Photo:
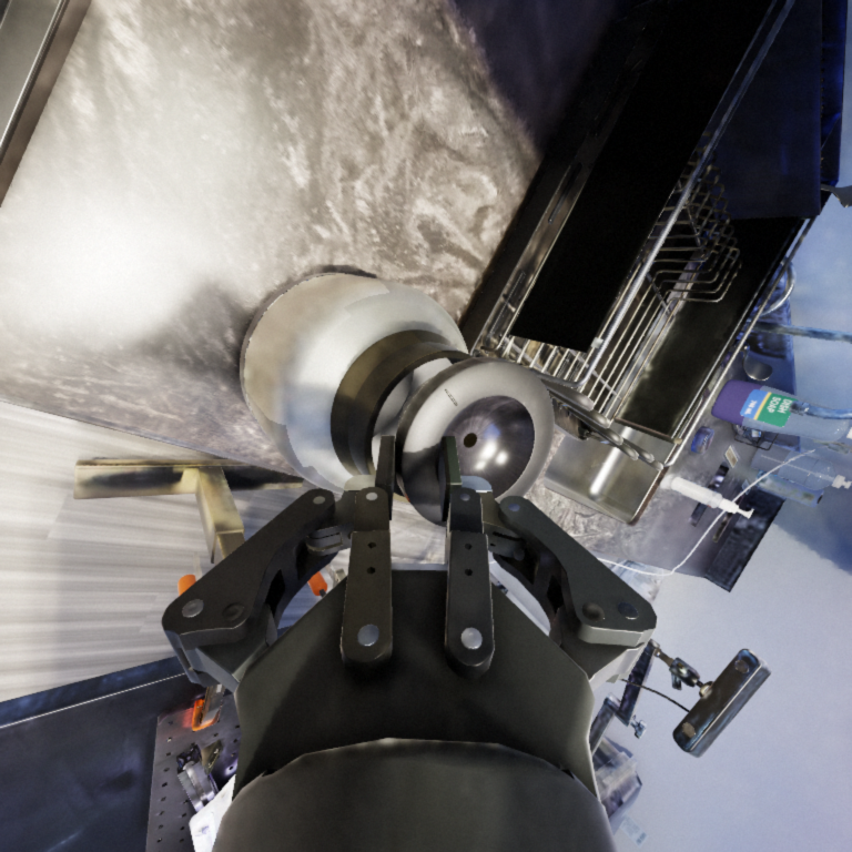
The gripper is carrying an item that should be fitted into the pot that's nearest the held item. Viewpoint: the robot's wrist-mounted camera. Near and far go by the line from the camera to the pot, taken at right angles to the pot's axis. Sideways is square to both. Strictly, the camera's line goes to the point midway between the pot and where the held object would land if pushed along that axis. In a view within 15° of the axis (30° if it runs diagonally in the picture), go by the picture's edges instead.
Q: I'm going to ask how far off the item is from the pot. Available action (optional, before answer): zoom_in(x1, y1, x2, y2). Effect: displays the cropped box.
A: zoom_in(280, 250, 580, 550)
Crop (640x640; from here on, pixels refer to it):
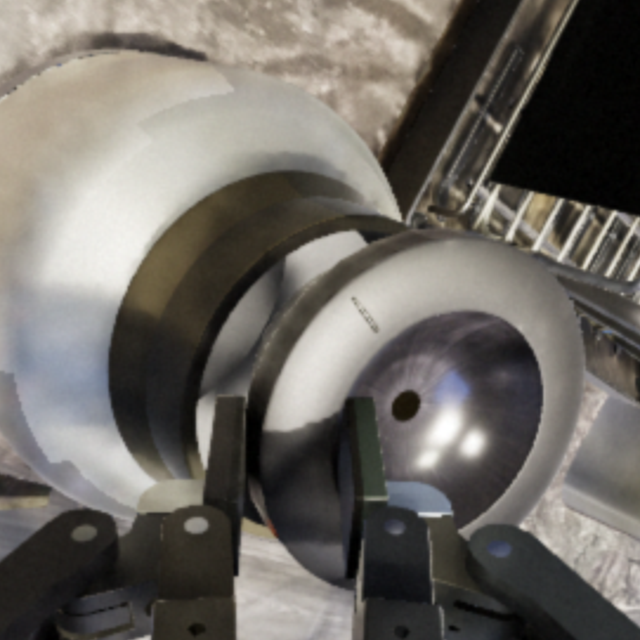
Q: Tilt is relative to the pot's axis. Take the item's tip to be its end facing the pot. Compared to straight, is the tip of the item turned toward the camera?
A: No
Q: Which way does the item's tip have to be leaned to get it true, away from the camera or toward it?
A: Toward
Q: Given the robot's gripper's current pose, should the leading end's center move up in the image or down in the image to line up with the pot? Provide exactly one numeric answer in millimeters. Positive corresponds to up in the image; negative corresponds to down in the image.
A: -6.3
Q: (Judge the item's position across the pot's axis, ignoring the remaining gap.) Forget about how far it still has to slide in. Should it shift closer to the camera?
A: No
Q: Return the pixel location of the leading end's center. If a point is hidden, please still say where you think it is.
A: (357, 372)
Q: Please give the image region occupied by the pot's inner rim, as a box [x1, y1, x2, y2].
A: [196, 230, 455, 530]
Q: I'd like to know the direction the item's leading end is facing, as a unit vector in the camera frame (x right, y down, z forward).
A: [-0.44, -0.33, 0.84]
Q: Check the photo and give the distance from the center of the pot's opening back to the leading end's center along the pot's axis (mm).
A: 7.7 mm
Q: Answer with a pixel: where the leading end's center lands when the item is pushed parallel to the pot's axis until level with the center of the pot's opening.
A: (340, 363)
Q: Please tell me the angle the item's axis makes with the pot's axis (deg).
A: 9°
